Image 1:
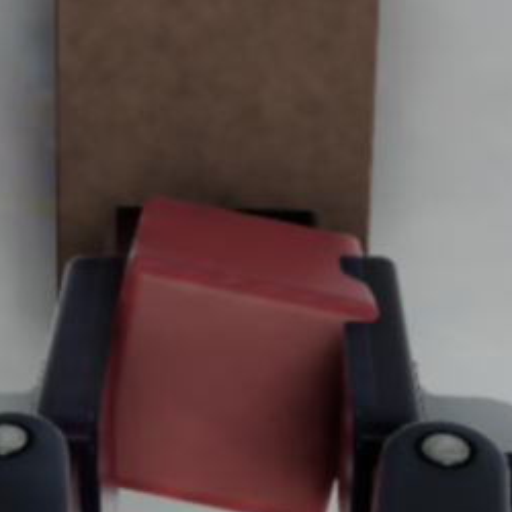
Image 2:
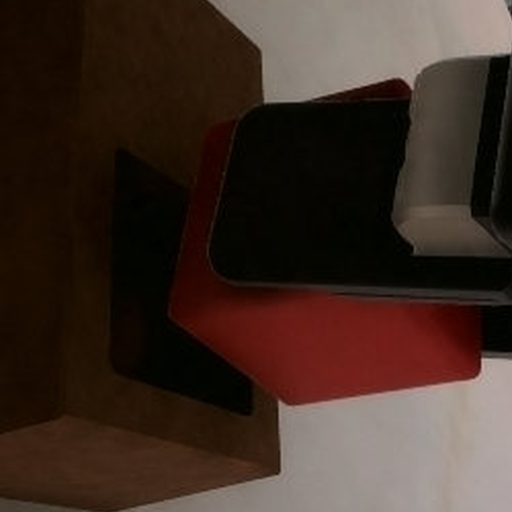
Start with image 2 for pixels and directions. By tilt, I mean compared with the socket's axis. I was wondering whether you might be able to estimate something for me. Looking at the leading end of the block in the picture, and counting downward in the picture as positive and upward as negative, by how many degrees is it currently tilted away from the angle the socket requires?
-4°
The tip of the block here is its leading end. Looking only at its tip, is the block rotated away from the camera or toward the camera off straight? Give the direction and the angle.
Away from the camera, 2°
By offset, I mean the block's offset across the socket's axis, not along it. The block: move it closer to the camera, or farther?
Closer
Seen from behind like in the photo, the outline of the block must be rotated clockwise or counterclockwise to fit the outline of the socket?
counterclockwise
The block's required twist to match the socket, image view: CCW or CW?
CCW
